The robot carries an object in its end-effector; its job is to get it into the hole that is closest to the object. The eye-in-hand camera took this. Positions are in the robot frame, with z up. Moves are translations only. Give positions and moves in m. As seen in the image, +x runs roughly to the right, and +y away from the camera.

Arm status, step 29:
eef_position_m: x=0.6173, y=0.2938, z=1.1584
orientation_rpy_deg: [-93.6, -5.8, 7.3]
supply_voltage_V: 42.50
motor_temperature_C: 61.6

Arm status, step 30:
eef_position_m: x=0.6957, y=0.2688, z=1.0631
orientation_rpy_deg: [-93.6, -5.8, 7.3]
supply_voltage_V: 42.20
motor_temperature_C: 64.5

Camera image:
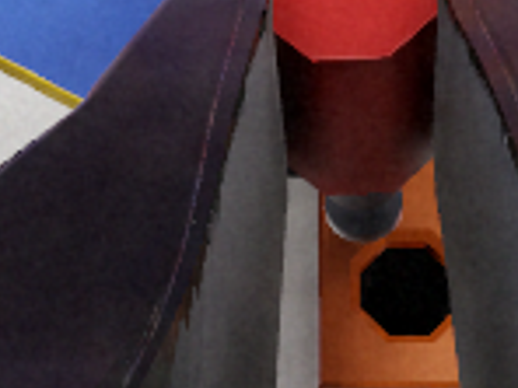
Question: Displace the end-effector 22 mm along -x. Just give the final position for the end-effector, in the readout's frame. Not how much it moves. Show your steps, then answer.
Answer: Now at x=0.6957, y=0.2688, z=1.0631
Move by x=-0.0220, y=0.0000, z=0.0000
x: 0.6957 - 0.0220 = 0.6737
y: 0.2688 + 0.0000 = 0.2688
z: 1.0631 + 0.0000 = 1.0631
Final answer: x=0.6737, y=0.2688, z=1.0631
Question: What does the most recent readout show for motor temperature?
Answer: 64.5 C
